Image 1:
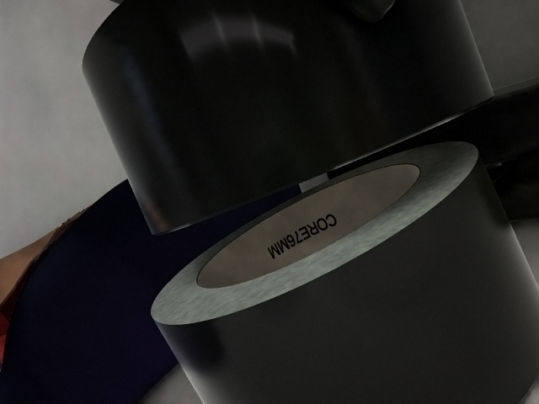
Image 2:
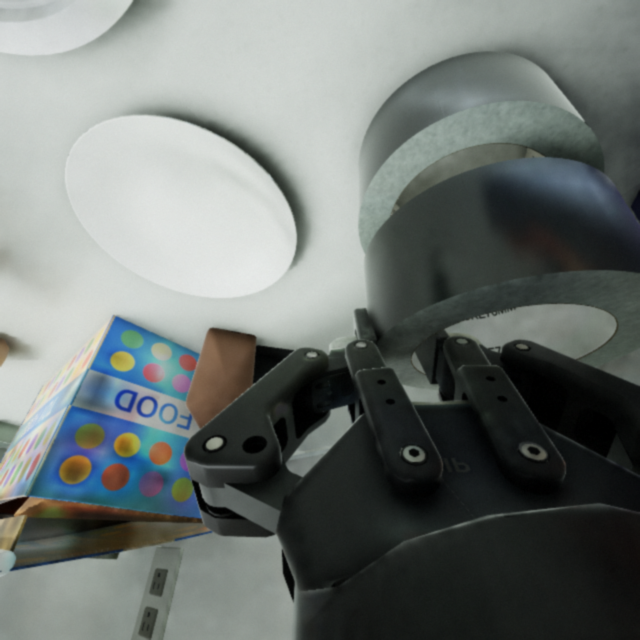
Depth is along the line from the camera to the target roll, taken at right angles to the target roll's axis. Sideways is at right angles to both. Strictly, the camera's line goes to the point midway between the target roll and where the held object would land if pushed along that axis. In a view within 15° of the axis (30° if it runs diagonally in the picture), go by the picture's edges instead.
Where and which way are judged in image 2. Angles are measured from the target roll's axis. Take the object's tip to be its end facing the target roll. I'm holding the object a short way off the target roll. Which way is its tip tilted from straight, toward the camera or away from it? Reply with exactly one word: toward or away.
toward
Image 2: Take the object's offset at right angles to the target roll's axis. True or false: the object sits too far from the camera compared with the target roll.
True
